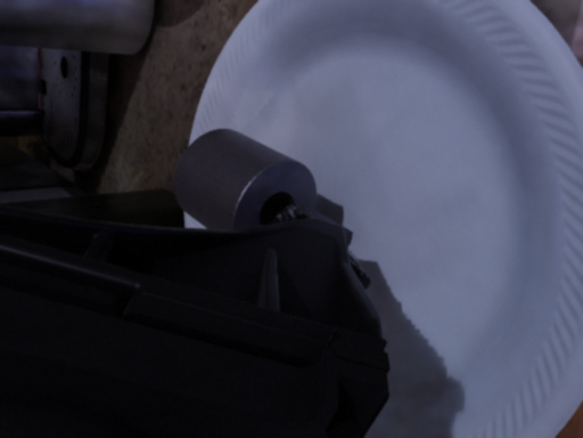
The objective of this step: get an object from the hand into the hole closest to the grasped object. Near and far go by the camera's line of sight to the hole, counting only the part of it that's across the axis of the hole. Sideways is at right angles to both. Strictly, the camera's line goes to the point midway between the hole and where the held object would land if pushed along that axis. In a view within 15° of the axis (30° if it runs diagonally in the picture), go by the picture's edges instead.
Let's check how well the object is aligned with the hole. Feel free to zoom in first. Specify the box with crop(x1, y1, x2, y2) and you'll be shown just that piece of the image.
crop(210, 170, 330, 290)
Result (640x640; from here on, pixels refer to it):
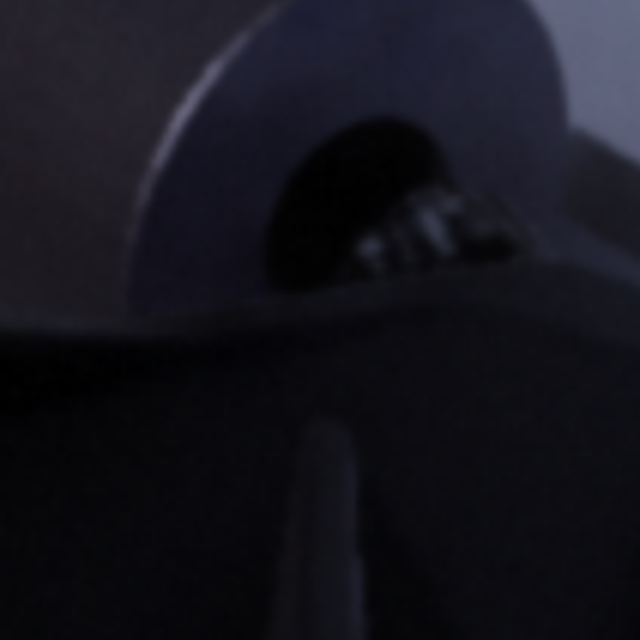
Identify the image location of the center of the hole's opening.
x=361, y=228
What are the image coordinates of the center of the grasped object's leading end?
x=416, y=266
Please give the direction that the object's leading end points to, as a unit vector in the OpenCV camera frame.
[-0.55, -0.60, 0.58]
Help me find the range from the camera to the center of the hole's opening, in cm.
18.8 cm
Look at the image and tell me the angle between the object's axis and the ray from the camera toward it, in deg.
54°
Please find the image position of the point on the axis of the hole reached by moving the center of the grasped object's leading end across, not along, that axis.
x=418, y=263
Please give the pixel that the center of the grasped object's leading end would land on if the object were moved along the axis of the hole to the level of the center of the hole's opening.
x=358, y=230
